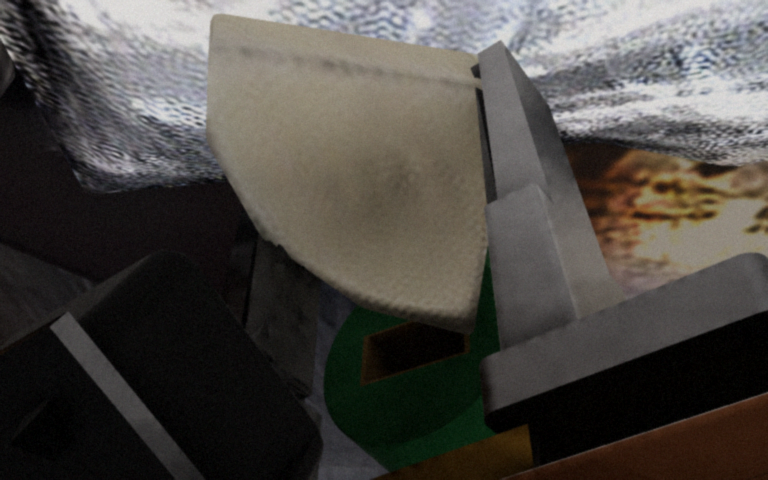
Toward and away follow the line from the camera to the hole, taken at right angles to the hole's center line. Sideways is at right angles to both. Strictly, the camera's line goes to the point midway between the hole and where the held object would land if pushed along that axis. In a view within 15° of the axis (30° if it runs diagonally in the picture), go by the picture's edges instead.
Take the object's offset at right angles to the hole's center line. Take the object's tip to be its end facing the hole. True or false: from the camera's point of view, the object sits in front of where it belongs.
True

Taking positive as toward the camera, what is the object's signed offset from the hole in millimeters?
+7.7 mm

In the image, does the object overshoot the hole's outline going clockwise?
No.

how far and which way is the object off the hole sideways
12.3 mm right

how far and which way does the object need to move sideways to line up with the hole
12.3 mm left

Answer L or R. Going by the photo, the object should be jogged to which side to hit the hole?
L

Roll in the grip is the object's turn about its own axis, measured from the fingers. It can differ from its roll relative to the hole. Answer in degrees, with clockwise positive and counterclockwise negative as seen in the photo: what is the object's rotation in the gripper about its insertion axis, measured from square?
-11°

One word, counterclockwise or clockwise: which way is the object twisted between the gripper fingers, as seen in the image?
counterclockwise
